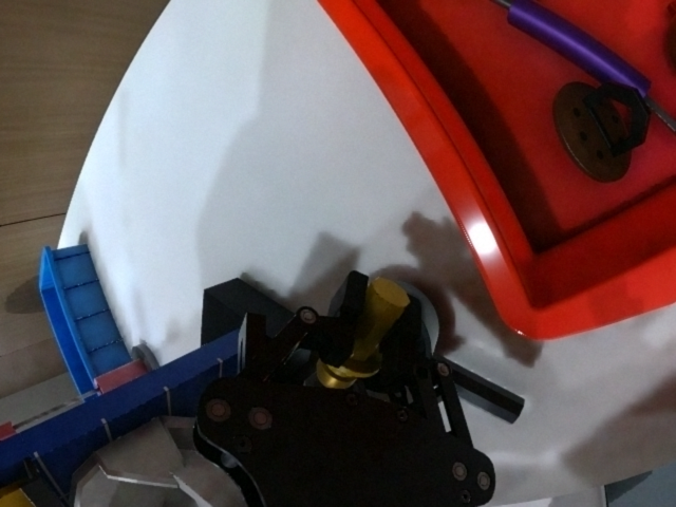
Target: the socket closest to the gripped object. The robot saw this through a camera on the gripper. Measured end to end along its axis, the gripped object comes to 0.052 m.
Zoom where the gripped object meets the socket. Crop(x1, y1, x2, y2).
crop(230, 240, 440, 450)
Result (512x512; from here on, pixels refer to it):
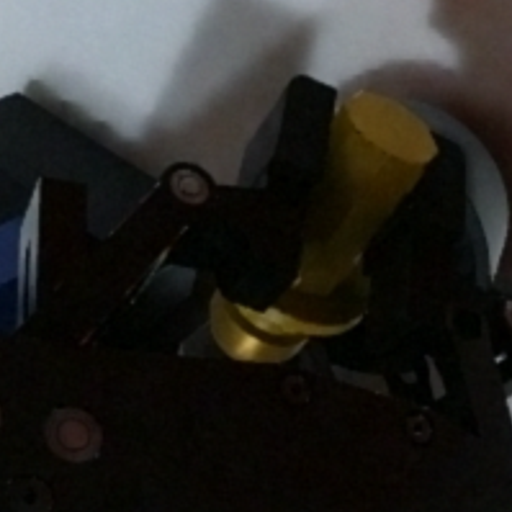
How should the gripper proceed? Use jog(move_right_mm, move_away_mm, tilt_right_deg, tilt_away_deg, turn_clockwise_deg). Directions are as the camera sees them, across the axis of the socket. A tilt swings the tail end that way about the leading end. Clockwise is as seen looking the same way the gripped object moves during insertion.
jog(4.5, 1.1, -12, 5, 0)
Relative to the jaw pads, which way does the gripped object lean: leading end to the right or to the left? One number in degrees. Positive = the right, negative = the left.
0
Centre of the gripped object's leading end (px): (247, 333)
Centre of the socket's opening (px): (261, 366)
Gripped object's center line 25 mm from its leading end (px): (310, 246)
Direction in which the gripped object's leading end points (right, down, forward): [-0.42, 0.78, 0.46]
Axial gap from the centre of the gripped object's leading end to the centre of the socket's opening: 8 mm
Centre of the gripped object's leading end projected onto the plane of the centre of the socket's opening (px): (237, 362)
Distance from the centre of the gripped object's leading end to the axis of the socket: 5 mm
